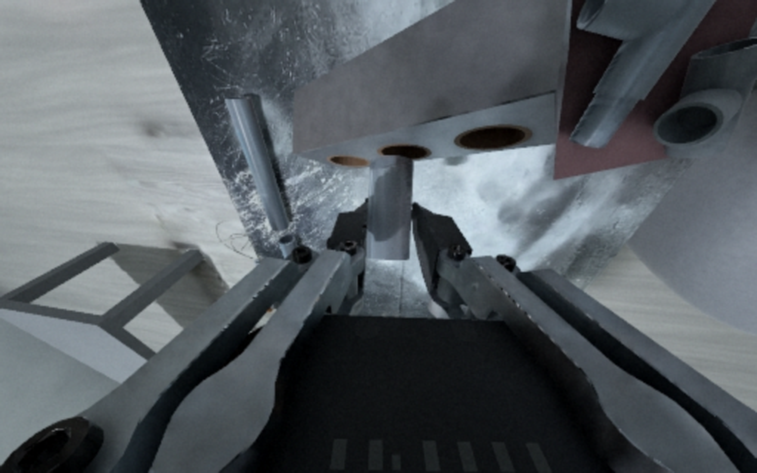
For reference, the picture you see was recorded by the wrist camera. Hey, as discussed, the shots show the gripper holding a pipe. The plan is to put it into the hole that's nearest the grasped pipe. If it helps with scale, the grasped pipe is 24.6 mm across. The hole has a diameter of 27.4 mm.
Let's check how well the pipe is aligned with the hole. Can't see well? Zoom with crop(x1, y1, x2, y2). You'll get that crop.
crop(280, 110, 500, 330)
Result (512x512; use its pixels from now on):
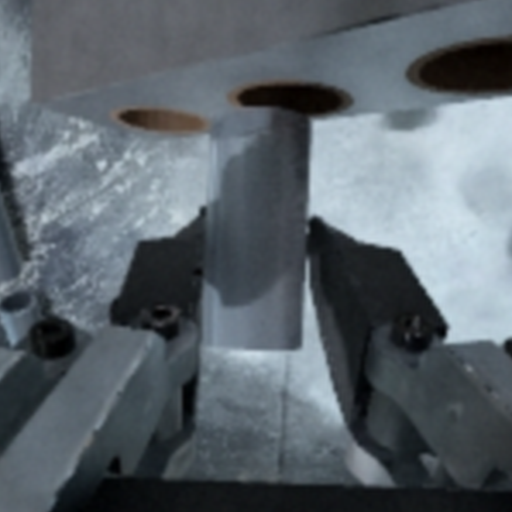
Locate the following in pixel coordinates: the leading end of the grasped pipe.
(260, 125)
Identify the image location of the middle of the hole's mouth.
(289, 101)
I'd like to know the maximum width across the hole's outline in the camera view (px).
107
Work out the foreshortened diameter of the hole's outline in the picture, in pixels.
32
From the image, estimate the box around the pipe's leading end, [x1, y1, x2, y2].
[209, 106, 312, 141]
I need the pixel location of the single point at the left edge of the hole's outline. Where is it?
(236, 99)
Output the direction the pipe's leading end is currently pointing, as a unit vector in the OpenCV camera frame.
[0.04, -1.00, 0.00]
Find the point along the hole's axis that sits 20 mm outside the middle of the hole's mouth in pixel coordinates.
(283, 179)
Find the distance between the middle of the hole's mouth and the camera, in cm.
14.3 cm
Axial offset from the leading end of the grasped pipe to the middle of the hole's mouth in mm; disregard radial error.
8.9 mm
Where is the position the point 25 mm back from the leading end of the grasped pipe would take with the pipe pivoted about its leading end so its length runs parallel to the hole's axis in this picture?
(253, 229)
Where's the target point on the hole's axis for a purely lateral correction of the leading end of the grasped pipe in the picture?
(286, 136)
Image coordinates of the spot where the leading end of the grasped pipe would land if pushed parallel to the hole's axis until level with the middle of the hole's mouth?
(263, 87)
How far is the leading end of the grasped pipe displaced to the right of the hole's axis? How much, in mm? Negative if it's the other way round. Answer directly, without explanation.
-6.7
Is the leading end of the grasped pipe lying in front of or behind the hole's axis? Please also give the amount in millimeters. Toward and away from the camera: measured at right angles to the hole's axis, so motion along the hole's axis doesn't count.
Unclear from this view: somewhere between 19.0 mm in front and 6.0 mm in front. A closer look or another angle would help.
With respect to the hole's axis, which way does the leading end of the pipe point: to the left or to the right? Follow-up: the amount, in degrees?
1.5 degrees left
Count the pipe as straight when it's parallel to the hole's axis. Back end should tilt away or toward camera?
away
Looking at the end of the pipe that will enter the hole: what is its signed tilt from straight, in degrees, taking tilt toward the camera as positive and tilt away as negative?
-4.9°
